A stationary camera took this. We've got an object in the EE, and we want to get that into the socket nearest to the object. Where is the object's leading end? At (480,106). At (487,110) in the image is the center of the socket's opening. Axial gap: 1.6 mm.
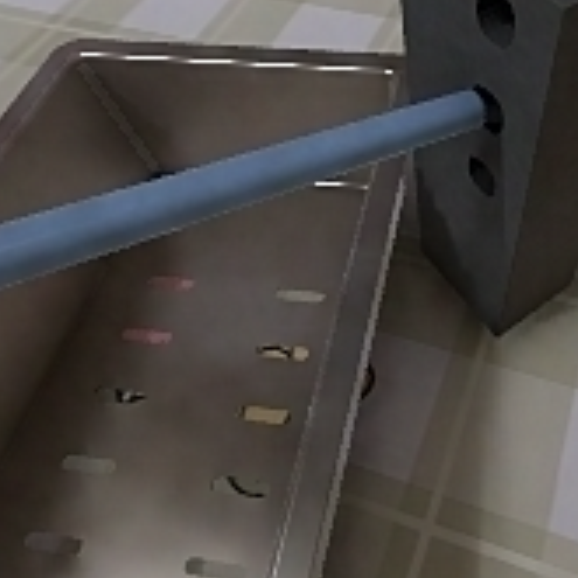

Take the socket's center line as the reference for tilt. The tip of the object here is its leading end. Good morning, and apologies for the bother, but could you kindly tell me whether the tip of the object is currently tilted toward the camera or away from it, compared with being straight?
Toward
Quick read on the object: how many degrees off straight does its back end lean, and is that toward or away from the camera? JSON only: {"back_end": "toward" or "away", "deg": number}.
{"back_end": "away", "deg": 3}
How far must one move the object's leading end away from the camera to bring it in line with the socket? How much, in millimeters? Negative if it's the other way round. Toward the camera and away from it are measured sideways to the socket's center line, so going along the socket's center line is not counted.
1
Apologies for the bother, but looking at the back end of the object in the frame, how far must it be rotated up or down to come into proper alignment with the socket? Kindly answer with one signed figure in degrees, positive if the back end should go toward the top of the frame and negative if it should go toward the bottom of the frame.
-11°
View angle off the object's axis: 64 degrees
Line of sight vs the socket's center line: 60 degrees
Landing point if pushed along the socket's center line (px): (488,101)
